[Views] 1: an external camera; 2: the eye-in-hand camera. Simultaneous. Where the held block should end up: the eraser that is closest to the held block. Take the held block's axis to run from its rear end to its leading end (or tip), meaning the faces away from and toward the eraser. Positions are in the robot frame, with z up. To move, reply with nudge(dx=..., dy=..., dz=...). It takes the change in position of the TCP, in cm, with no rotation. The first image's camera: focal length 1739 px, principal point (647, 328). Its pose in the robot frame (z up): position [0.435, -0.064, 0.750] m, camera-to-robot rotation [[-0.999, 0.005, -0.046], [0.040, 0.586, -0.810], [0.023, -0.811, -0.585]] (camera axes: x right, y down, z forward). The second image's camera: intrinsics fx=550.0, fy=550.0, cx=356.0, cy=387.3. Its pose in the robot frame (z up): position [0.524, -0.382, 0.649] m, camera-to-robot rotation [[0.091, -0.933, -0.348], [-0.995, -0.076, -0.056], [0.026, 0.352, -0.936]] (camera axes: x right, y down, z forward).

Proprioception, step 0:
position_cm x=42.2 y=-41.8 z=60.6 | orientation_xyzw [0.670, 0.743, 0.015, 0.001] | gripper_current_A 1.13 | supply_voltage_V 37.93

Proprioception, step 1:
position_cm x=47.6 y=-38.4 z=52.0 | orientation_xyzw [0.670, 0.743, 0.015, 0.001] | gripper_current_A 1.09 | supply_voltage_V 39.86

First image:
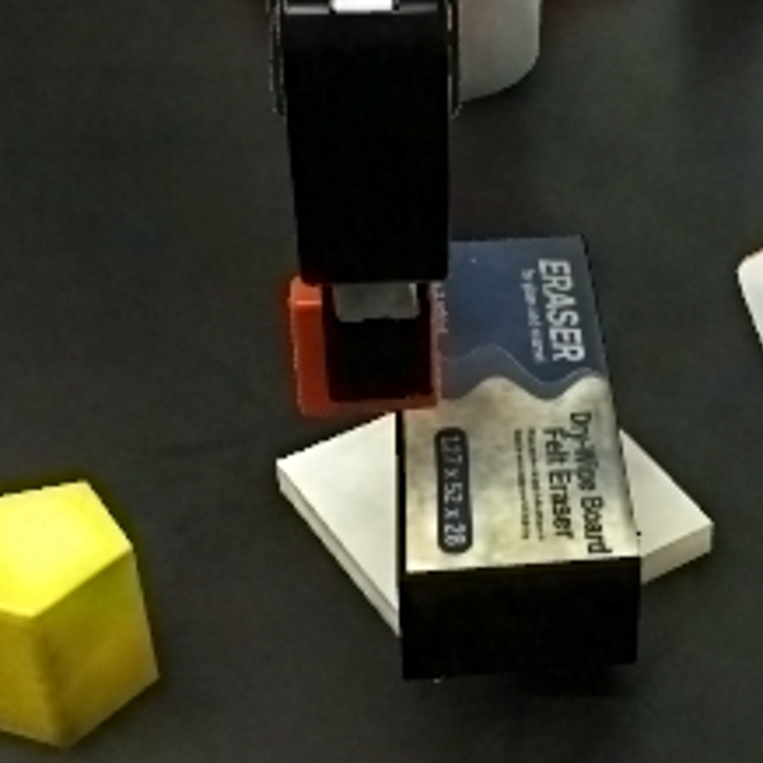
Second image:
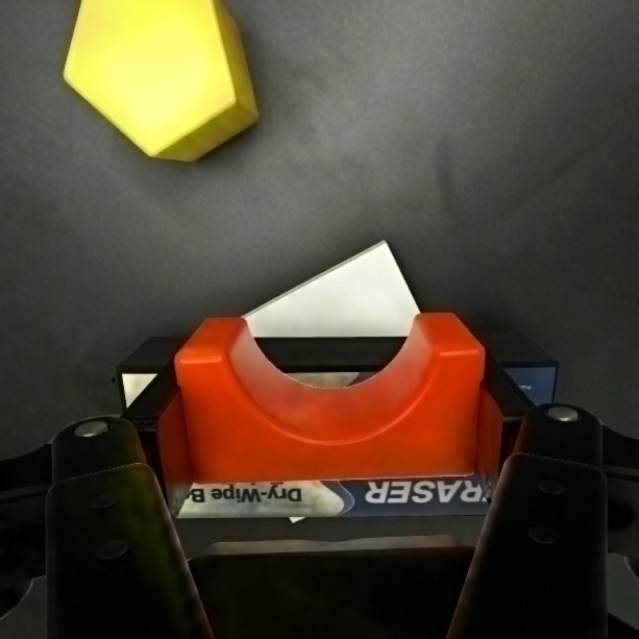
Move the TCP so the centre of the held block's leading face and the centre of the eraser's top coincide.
nudge(dx=-3.0, dy=-0.3, dz=-1.8)
